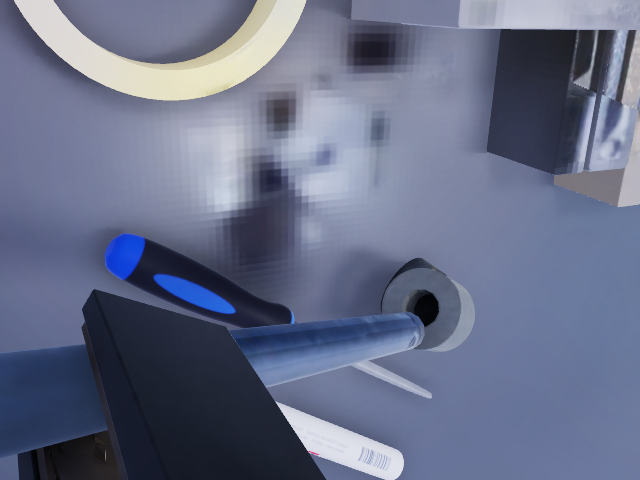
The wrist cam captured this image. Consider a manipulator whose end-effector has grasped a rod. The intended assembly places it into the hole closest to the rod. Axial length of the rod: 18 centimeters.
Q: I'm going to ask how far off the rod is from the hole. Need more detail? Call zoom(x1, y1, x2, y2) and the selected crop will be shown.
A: zoom(310, 260, 470, 420)
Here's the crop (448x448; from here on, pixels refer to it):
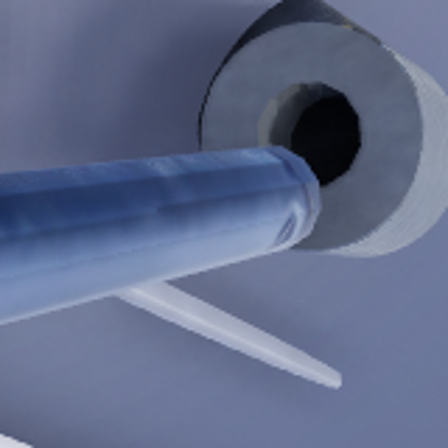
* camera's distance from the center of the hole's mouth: 26.6 cm
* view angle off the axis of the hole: 16.0°
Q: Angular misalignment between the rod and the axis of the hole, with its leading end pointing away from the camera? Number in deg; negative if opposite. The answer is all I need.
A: -0.6
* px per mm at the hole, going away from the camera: 6.6
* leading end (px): [271, 197]
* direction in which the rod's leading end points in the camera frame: [0.45, 0.07, 0.89]
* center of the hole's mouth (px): [308, 134]
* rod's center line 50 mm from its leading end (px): [125, 223]
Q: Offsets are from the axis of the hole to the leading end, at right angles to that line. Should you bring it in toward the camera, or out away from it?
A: Out away from it
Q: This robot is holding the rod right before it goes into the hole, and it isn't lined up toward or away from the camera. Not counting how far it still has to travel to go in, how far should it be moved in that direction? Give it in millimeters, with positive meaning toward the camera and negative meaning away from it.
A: -3.4 mm
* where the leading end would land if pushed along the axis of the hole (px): [313, 206]
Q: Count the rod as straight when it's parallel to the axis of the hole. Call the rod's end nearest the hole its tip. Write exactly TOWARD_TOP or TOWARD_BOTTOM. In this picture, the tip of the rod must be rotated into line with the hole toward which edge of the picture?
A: TOWARD_BOTTOM
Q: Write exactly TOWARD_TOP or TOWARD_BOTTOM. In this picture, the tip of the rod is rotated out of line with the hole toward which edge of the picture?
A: TOWARD_TOP
